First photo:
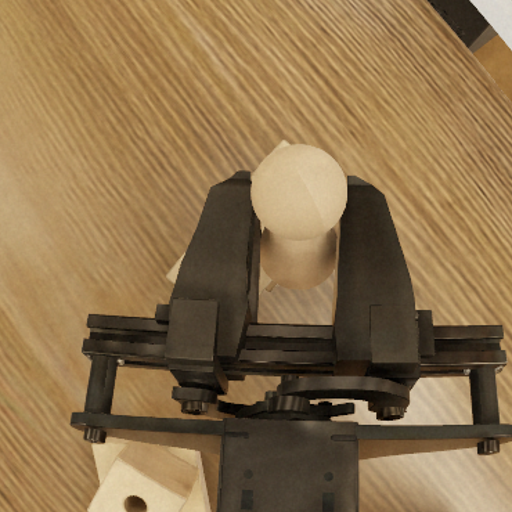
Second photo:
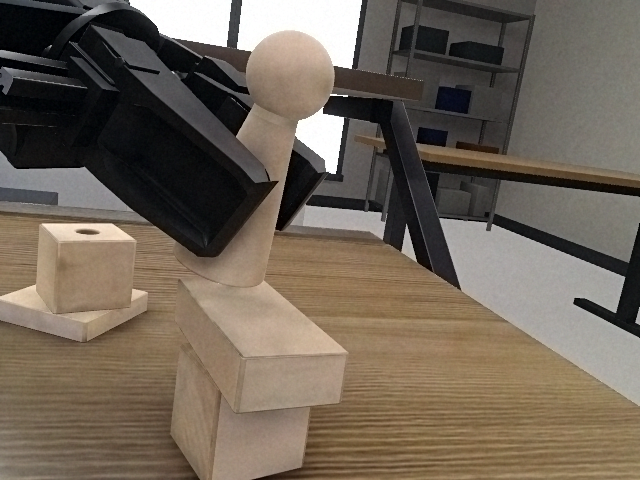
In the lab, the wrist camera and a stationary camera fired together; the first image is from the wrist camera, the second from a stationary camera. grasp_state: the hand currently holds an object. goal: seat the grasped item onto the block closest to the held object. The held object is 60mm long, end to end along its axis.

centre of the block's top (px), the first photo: [255, 235]
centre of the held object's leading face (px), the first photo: [298, 250]
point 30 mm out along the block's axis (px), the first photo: [246, 234]
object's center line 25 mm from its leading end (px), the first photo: [299, 226]
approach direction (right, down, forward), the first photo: [-0.03, 0.04, 1.00]
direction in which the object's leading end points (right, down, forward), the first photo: [-0.02, 0.30, 0.95]
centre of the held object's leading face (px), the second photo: [218, 263]
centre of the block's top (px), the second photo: [253, 310]
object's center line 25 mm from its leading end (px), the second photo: [252, 174]
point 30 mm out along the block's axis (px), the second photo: [267, 205]
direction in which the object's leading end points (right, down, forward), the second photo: [-0.38, 0.88, 0.29]
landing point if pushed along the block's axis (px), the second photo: [212, 319]
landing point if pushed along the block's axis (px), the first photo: [298, 249]

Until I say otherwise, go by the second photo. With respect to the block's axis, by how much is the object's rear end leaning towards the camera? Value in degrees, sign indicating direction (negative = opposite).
+7

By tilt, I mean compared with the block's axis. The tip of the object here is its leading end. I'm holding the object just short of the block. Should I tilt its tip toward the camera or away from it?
Toward the camera.

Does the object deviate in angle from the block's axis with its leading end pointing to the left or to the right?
left

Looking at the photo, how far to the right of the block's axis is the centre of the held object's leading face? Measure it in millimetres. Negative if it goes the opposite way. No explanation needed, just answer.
-10.8

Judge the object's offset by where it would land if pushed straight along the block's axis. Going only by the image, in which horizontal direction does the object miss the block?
Leftward

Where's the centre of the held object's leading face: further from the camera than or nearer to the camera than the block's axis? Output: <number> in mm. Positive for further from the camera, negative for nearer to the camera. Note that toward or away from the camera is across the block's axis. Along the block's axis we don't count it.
-10.5

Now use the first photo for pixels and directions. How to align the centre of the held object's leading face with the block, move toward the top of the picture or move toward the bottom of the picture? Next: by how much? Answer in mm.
4.6 mm up

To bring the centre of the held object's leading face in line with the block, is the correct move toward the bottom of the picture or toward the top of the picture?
up
